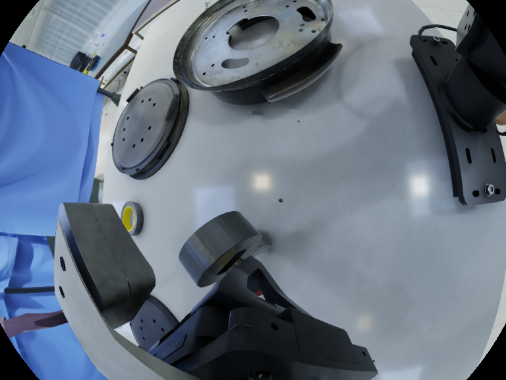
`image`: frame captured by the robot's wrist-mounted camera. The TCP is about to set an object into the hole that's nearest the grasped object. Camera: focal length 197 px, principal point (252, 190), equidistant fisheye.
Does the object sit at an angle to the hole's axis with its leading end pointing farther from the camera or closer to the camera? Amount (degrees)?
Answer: Closer, 5 degrees
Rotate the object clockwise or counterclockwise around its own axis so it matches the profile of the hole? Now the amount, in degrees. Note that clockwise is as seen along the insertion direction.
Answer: Clockwise, 8 degrees
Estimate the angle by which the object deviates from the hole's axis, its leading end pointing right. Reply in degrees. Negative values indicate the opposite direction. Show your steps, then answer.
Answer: Leading end at (232, 265)
30 mm back along its center line: (260, 292)
If it were straight, that would be at (258, 294)
The difference has a component of 2.4 px right
At about 1.32 px/mm, that's 2.4 / 1.32 = 1.8 mm
Its back end leans asin(1.8 / 30) = 3° that way, so its leading end points left
Answer: -3
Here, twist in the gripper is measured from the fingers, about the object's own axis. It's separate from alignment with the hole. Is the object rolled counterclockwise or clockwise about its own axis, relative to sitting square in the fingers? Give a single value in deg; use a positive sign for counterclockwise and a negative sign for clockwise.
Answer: 8
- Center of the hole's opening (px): (231, 262)
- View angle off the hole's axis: 78 degrees
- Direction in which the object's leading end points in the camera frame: [-0.71, -0.64, 0.30]
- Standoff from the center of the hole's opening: 1.3 mm
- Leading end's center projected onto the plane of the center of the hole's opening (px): (231, 264)
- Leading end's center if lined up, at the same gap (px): (232, 264)
